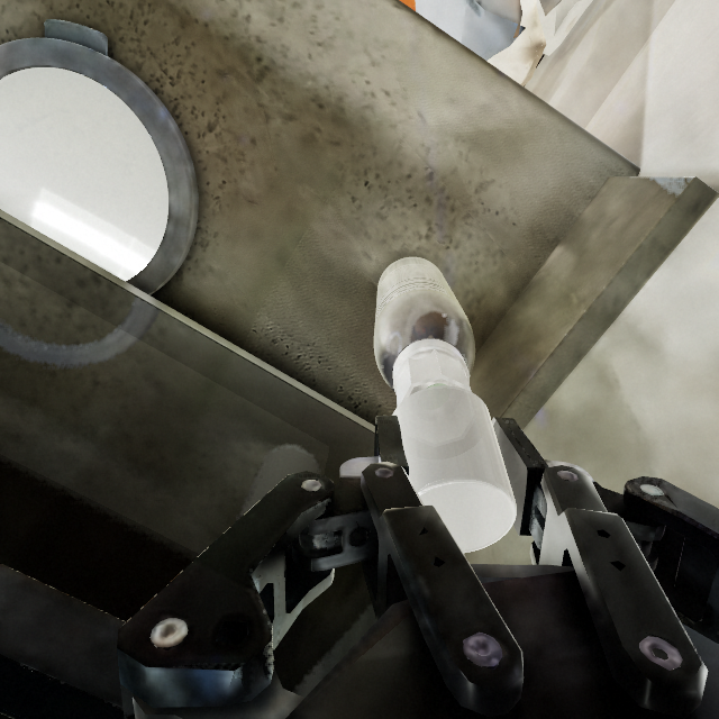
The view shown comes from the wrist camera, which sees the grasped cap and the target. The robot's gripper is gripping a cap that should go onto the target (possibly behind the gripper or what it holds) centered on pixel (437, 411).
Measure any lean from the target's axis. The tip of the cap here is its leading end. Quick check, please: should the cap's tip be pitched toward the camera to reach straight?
No
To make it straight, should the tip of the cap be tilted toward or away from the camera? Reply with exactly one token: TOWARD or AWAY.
AWAY
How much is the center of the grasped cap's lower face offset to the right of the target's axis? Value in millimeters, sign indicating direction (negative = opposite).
-0.4
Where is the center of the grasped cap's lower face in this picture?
(439, 425)
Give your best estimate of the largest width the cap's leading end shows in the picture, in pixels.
101
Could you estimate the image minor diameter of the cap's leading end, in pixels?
75
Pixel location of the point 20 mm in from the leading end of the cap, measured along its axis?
(448, 466)
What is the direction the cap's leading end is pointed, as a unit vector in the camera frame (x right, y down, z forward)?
[0.00, -0.55, 0.83]
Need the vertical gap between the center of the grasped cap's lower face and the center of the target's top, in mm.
7.8
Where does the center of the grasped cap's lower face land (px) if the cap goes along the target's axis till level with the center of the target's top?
(437, 415)
